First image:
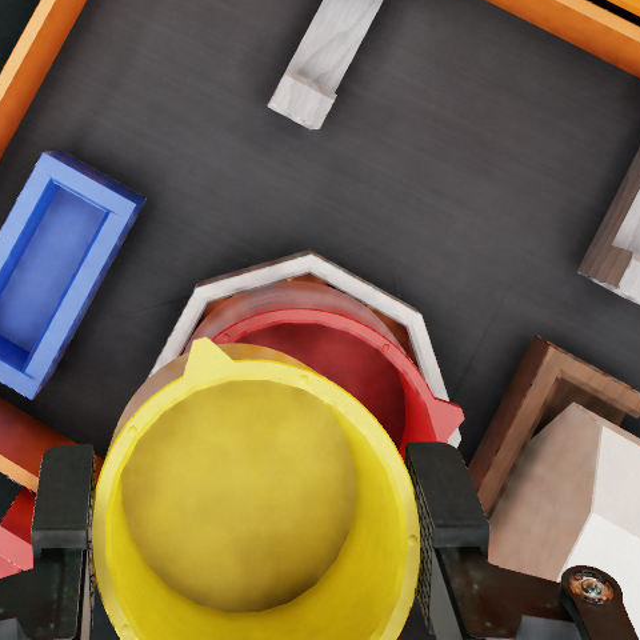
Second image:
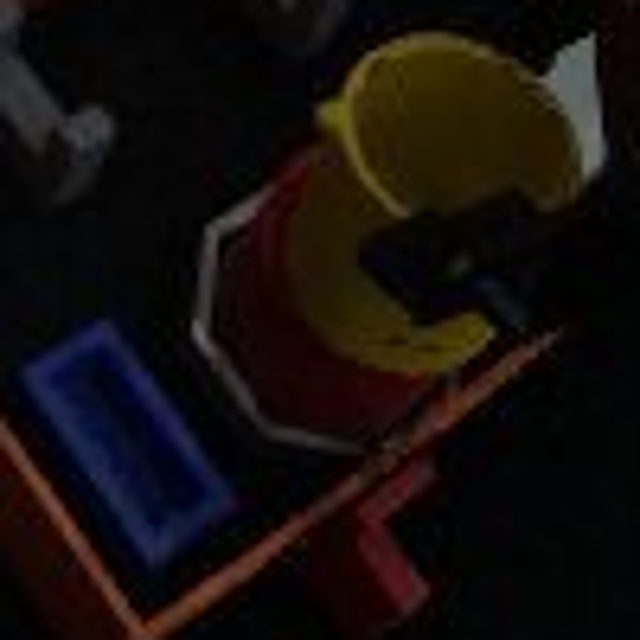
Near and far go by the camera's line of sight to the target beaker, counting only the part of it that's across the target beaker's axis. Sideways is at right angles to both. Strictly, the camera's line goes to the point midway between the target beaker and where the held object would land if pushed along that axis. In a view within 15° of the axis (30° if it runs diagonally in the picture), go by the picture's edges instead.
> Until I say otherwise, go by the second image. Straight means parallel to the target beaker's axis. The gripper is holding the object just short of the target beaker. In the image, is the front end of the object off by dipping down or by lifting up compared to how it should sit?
down
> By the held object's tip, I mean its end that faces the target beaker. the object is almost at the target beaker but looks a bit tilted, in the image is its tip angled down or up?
its tip is angled down.
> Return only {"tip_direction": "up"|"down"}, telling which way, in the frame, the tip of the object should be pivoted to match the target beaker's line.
{"tip_direction": "up"}
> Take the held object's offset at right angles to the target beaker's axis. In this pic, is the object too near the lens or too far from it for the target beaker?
Too near
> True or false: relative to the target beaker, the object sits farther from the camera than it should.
False
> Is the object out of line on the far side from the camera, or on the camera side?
On the camera side, 12 mm.
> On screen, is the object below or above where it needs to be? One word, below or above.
below
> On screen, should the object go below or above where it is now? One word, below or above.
above
